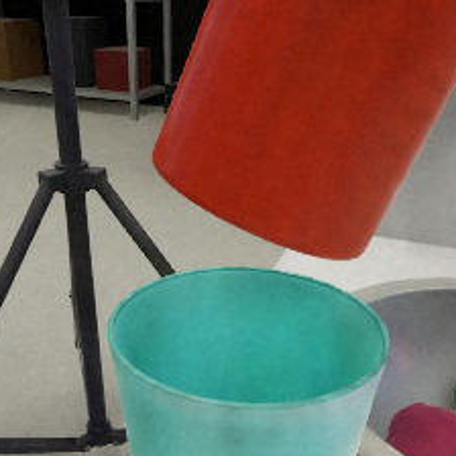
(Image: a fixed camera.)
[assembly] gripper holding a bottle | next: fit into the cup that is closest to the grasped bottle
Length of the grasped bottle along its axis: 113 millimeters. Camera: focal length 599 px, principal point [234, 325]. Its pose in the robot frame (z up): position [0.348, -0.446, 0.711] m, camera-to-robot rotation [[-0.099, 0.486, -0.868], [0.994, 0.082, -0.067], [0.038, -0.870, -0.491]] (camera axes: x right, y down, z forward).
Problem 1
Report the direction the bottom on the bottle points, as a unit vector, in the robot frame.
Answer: [0.09, -0.36, -0.93]
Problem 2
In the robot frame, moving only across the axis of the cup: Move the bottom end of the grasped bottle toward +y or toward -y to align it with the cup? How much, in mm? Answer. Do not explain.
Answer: 0 mm
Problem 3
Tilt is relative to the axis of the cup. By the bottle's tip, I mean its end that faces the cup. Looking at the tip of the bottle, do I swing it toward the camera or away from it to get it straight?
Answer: Away
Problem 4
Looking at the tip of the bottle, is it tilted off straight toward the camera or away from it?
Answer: Toward
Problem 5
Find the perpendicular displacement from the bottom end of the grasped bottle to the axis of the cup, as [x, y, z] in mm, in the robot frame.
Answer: [-0.7, -0.4, 0.0]
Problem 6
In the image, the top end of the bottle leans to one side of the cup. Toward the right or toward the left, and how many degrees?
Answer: Toward the right, 21°
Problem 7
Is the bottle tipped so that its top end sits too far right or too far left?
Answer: right
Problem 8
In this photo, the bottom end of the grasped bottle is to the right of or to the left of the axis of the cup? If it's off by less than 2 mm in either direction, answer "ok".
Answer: ok
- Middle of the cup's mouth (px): [248, 322]
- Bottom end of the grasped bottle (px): [257, 206]
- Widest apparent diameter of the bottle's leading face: 233 px
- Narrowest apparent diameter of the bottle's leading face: 53 px
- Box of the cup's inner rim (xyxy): [113, 268, 383, 402]
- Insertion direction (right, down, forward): [-0.04, 0.87, 0.49]
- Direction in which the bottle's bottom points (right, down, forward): [-0.40, 0.82, 0.41]
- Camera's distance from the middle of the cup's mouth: 10.4 cm
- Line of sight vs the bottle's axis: 77°
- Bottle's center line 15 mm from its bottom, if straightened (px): [263, 105]
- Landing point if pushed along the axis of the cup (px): [250, 324]
